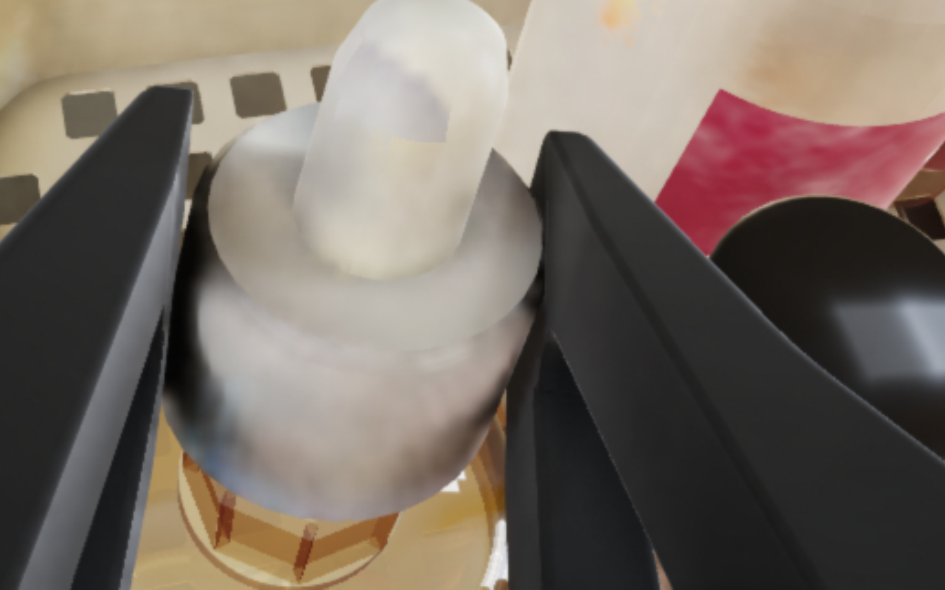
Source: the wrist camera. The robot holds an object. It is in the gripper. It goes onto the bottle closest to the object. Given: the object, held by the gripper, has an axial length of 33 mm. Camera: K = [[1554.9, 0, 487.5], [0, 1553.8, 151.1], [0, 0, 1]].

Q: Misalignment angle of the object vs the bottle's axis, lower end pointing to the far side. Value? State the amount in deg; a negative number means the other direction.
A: -15

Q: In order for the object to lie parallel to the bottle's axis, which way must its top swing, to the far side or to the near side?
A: Near side

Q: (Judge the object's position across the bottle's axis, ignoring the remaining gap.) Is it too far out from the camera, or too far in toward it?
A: Too far in toward the camera, 2 mm.

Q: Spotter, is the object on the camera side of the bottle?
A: Yes

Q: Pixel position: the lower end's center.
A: [329, 372]

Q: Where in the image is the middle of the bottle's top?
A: [311, 416]

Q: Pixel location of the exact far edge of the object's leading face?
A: [361, 249]

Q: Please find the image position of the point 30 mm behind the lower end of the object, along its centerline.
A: [394, 67]

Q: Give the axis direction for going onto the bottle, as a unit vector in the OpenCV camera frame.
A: [-0.18, 0.49, 0.85]

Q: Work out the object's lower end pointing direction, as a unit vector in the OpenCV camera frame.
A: [-0.20, 0.70, 0.69]

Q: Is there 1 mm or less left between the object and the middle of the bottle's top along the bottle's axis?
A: No

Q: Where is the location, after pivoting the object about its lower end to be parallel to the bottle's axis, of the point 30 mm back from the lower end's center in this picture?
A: [381, 172]

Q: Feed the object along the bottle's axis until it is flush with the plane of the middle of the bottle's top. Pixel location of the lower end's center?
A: [313, 436]
